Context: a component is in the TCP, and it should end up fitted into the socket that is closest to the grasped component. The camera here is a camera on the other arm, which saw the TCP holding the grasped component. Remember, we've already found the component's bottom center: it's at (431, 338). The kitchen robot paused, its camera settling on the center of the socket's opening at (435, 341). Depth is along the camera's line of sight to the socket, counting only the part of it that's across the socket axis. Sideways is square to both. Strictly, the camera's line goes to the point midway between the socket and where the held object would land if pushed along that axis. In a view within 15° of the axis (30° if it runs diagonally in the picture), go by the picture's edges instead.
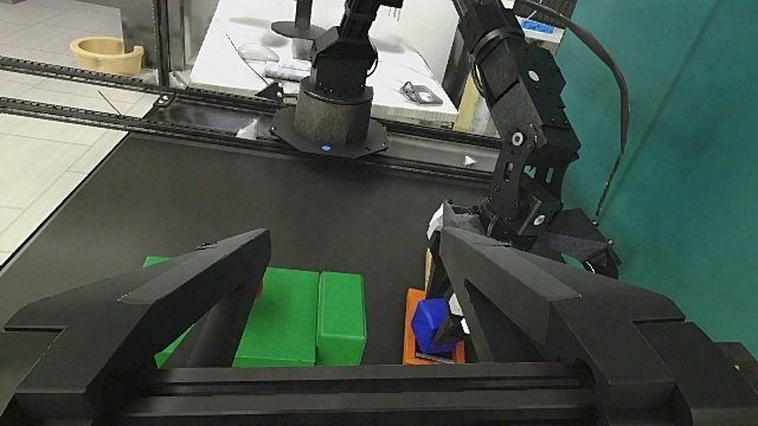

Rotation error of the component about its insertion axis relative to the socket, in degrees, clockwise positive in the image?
-22
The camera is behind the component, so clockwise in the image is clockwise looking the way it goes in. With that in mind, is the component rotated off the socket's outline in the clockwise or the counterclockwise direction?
It's rotated off in the counterclockwise direction.
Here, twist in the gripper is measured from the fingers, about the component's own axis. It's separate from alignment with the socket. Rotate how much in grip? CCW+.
-11°
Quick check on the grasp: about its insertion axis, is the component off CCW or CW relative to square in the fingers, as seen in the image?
CCW
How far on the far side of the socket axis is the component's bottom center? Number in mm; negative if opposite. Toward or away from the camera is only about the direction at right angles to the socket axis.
-2.4
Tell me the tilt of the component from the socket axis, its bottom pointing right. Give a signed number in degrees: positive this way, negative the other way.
-1
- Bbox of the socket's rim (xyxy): [414, 318, 457, 366]
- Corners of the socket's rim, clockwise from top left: (416, 318), (454, 326), (457, 366), (414, 358)
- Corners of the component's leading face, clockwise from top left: (409, 325), (440, 322), (454, 351), (422, 354)
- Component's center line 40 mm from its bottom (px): (442, 312)
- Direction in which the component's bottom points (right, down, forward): [-0.21, 0.81, 0.55]
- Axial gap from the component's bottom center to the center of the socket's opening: 5.2 mm
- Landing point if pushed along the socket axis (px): (430, 341)
